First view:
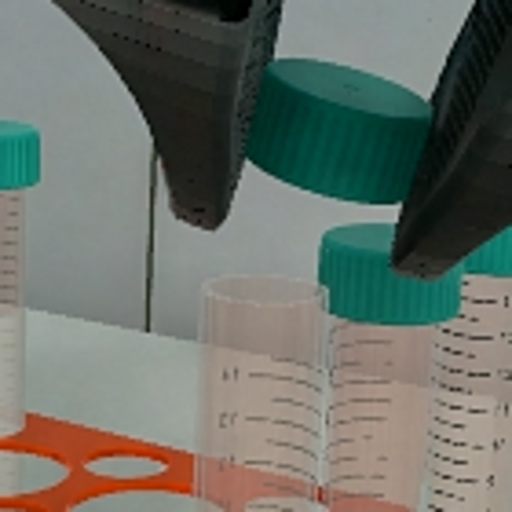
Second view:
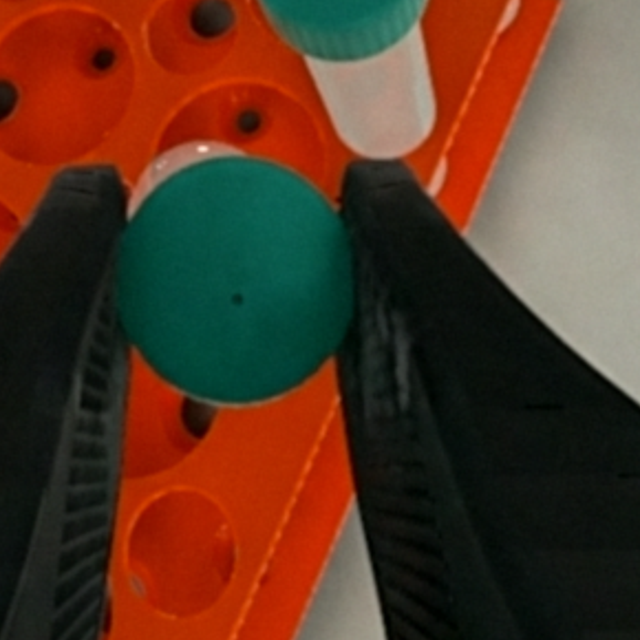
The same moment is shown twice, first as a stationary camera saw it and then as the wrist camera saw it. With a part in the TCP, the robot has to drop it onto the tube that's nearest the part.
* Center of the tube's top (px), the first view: [265, 288]
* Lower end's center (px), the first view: [327, 170]
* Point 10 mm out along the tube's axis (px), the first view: [268, 212]
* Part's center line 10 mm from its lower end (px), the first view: [349, 91]
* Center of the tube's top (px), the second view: [199, 213]
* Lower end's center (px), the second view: [234, 284]
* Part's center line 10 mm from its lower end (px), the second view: [236, 275]
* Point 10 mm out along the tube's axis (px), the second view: [177, 190]
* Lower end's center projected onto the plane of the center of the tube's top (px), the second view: [268, 317]
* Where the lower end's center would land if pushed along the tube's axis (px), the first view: [320, 314]
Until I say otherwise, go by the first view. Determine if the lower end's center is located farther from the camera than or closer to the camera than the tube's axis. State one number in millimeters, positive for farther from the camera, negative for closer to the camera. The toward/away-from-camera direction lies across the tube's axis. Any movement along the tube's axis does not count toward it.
-11.9
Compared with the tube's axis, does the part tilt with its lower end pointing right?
No
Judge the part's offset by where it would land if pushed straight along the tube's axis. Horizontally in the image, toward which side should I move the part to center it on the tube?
The left.
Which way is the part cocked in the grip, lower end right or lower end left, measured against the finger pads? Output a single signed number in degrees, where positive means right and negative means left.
0
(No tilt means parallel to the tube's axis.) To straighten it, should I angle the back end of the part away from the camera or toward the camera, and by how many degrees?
Away from the camera, 7 degrees
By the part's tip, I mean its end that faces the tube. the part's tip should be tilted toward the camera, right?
yes
